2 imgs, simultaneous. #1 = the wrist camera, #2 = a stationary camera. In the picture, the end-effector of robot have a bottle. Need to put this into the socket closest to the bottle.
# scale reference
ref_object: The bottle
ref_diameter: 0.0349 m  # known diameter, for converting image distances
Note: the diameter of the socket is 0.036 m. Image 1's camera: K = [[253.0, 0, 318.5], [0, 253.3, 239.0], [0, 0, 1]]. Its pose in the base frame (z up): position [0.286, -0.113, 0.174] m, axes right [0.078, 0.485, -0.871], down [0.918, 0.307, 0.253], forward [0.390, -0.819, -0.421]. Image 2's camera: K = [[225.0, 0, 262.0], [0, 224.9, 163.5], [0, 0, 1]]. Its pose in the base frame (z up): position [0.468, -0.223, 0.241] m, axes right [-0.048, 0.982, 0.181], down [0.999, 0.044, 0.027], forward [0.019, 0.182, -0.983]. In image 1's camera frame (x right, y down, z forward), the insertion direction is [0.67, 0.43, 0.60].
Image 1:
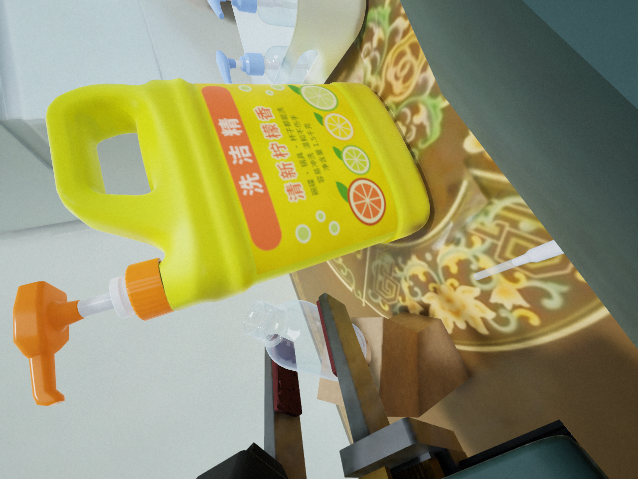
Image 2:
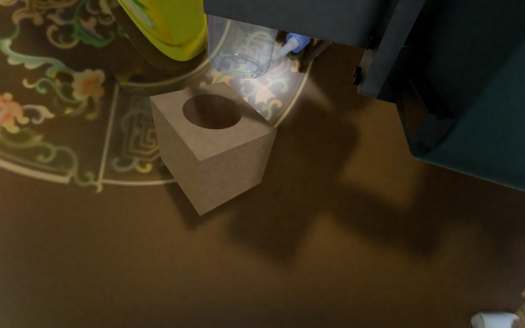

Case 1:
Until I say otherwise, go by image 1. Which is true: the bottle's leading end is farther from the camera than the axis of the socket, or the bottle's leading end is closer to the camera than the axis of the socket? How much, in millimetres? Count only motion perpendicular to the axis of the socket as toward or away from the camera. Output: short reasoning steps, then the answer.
Image 1: leading end at (345, 351), socket at (350, 355)
Image 2: leading end at (239, 66), socket at (213, 110)
Let g be the gap along the axis, d the offset away from image 1's camera, and s the offset downward in image 1
s ≈ -1.4 mm
In image 1 it looks 3.4 mm out along the axis: 0.61 g + 0.8 d = 3.4
In image 2 it looks 26.0 mm out along the axis: 0.81 g - 0.26 d - 0.52 s = 26.0
Solving: g = 26.2 mm, d = -15.7 mm
Final answer: closer, 15.7 mm

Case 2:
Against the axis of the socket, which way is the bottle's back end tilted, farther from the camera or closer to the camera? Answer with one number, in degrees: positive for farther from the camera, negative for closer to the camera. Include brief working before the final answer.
If it were straight, the bottle would be seen about 38° from end-on
It's seen about 38° from end-on
Its back end leans 38 - 38 = 0°
Final answer: 0

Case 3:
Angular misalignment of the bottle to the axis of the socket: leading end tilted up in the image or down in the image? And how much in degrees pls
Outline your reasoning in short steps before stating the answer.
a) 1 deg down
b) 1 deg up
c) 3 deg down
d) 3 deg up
Leading end at (345, 351)
50 mm back along its center line: (288, 330)
If it were straight, that would be at (286, 335)
The difference has a component of 5.7 px up in the image
At about 2.07 px/mm, that's 5.7 / 2.07 = 2.8 mm
Its back end leans asin(2.8 / 50) = 3° that way, so its leading end points down in the image
Final answer: c
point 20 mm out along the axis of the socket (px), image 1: (332, 350)
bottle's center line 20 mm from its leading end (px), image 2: (243, 27)
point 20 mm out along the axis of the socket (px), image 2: (214, 80)
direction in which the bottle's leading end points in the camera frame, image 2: [-0.18, 0.70, 0.69]
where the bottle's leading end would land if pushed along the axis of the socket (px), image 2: (234, 105)
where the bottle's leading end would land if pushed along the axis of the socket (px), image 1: (368, 357)

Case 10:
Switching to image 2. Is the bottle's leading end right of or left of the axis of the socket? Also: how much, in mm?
right, 12.9 mm

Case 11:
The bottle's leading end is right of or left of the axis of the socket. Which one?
right
